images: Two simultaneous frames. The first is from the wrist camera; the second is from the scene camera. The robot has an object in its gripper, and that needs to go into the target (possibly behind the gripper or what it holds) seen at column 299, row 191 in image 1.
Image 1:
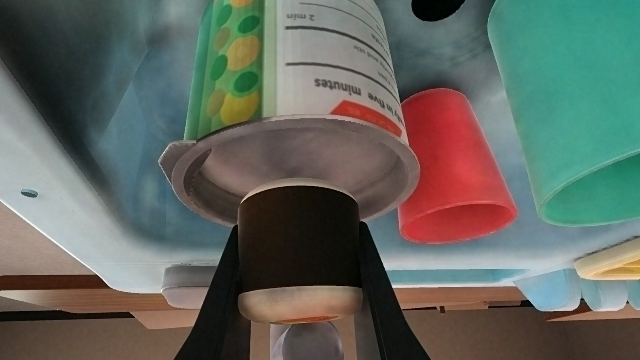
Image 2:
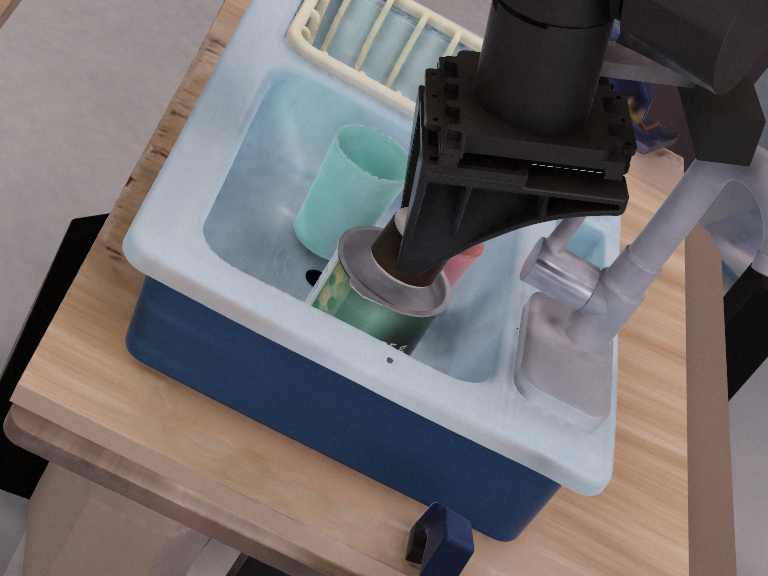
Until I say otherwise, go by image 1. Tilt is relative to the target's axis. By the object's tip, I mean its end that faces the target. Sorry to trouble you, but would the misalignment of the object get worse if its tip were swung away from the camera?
No
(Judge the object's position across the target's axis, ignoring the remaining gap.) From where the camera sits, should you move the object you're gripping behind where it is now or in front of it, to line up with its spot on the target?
In front
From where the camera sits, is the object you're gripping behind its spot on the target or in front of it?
Behind
